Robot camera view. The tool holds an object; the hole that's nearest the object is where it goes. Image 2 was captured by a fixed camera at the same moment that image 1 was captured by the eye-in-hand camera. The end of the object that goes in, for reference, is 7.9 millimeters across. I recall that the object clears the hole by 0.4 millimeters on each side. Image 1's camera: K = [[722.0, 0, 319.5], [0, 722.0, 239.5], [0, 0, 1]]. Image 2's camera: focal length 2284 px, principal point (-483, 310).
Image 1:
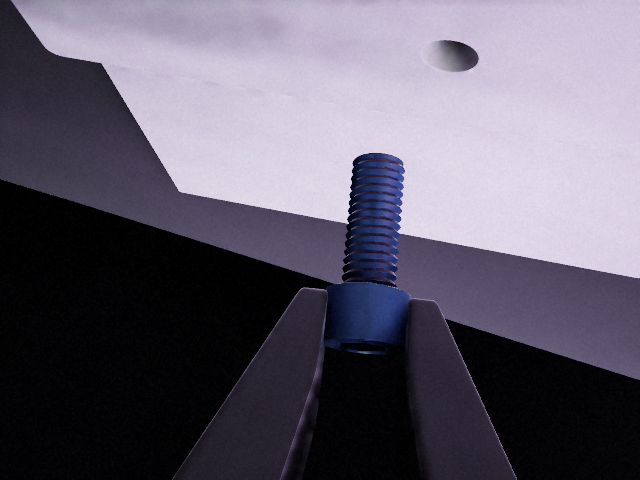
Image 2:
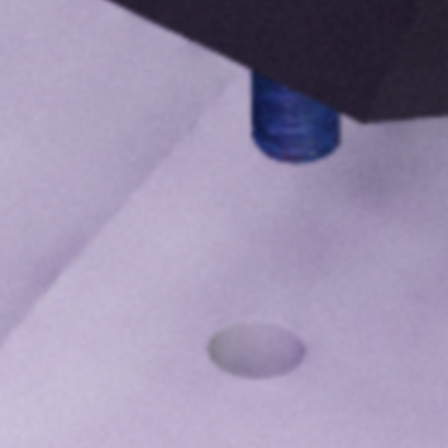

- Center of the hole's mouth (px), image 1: (449, 57)
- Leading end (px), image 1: (378, 163)
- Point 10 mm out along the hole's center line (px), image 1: (439, 113)
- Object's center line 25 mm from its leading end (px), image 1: (365, 327)
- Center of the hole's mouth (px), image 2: (256, 348)
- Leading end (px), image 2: (295, 138)
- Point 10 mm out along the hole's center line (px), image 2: (259, 265)
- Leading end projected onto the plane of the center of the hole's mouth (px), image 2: (288, 304)
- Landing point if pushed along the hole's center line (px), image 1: (401, 49)

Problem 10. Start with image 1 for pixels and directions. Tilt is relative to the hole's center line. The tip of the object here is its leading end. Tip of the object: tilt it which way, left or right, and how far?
6° to the right

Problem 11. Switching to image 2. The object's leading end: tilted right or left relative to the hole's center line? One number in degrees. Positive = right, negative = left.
2
